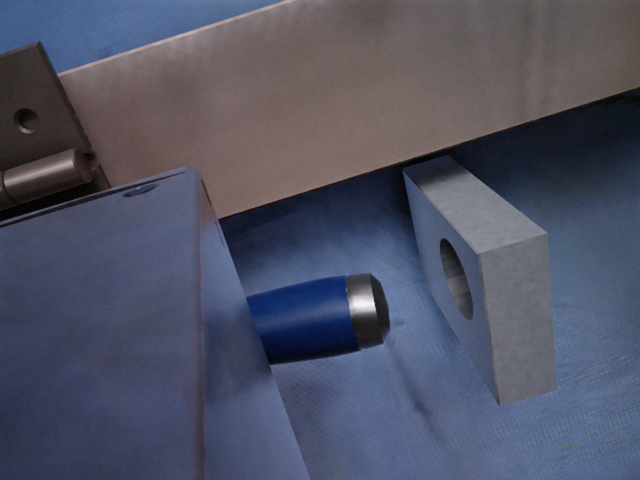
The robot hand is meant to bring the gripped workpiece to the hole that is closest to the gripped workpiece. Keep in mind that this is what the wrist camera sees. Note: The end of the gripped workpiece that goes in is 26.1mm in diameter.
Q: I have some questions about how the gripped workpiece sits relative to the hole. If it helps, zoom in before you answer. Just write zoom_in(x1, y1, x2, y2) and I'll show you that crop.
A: zoom_in(220, 80, 600, 460)
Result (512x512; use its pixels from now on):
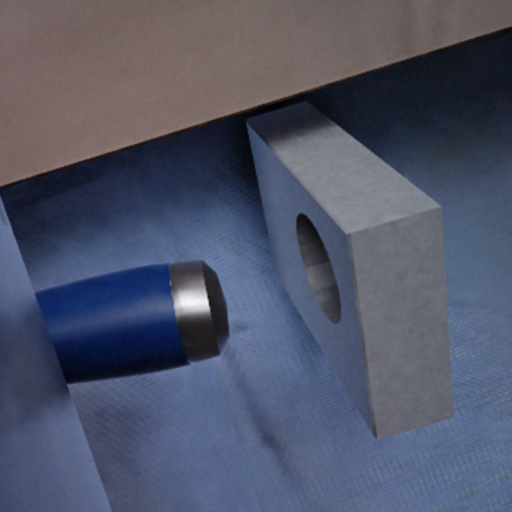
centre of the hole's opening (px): x=317, y=268
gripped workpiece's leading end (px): x=227, y=303
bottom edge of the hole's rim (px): x=336, y=324
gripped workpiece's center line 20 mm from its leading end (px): x=149, y=318
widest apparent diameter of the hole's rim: 116 px
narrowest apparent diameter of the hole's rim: 26 px
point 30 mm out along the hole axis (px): x=211, y=299
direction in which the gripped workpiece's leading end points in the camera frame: [0.97, -0.20, -0.12]
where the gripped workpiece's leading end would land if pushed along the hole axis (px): x=333, y=272
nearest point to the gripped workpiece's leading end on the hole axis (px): x=220, y=296
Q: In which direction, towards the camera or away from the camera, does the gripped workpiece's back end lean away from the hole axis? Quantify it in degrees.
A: 5° away
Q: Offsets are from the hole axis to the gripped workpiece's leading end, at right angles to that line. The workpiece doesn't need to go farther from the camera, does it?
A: Yes, it does.
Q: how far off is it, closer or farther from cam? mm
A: closer, 15 mm
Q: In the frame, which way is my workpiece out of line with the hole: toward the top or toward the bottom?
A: bottom
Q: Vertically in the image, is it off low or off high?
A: Low
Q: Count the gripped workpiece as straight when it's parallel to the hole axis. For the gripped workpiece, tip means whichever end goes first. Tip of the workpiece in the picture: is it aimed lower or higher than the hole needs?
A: lower
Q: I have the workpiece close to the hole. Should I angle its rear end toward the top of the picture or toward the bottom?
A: Bottom
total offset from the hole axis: 15 mm
